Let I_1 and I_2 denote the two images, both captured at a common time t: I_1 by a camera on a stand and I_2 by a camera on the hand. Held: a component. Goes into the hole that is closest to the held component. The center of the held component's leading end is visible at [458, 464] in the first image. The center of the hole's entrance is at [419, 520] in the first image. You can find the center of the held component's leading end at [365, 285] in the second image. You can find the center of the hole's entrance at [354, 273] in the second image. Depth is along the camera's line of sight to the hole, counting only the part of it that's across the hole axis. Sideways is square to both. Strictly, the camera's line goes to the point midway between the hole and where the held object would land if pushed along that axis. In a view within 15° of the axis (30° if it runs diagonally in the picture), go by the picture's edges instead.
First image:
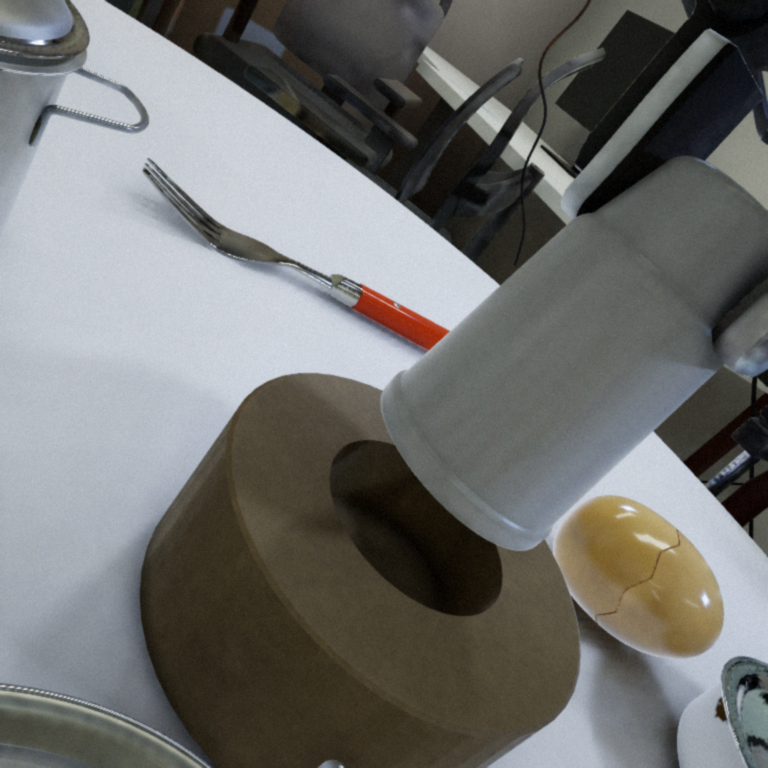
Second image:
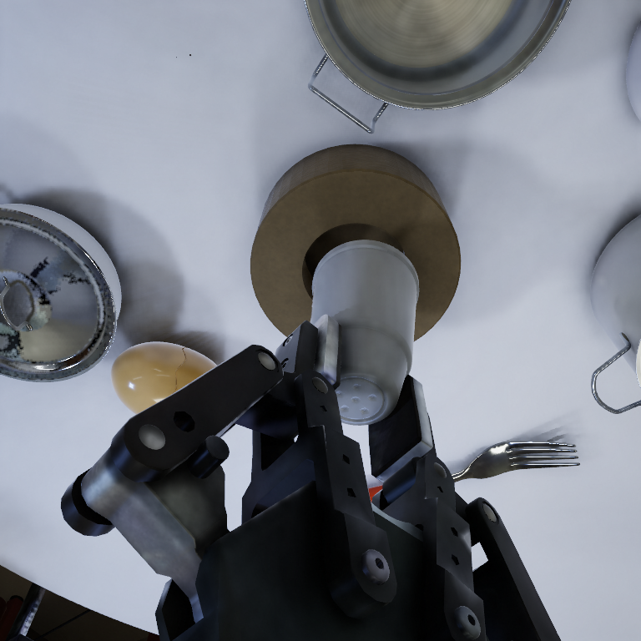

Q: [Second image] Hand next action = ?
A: Swing the component's back end 6° to the right and 5° nearer to the camera, pivoting on its leading end. Move the component 4.2 mm to the left and 3.7 mm further from the camera. Then push it straight in.
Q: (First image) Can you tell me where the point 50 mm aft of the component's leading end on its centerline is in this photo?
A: [644, 292]
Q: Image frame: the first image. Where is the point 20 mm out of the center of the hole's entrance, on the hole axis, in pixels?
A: [474, 463]
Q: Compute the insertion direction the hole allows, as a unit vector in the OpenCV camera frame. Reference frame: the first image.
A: [-0.57, 0.70, 0.43]
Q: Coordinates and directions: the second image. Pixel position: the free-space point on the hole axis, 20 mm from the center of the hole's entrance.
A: [356, 293]
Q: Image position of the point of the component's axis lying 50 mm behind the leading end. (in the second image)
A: [358, 360]
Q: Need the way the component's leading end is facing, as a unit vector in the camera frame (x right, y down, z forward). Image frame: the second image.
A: [0.11, -0.59, 0.80]
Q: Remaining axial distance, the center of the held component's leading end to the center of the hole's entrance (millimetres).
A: 19.8 mm
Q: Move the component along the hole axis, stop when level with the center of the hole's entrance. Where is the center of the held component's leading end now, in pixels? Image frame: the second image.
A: [363, 265]
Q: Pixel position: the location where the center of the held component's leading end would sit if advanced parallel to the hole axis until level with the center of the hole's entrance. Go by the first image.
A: [403, 521]
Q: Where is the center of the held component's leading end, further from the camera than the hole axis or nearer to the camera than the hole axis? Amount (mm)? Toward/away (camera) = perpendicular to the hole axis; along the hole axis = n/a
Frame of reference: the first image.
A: Nearer, 5.1 mm
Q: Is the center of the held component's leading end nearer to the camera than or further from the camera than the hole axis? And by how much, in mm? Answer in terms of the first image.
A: Nearer, 5.1 mm
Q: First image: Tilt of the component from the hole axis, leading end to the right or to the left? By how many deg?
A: Left, 3°
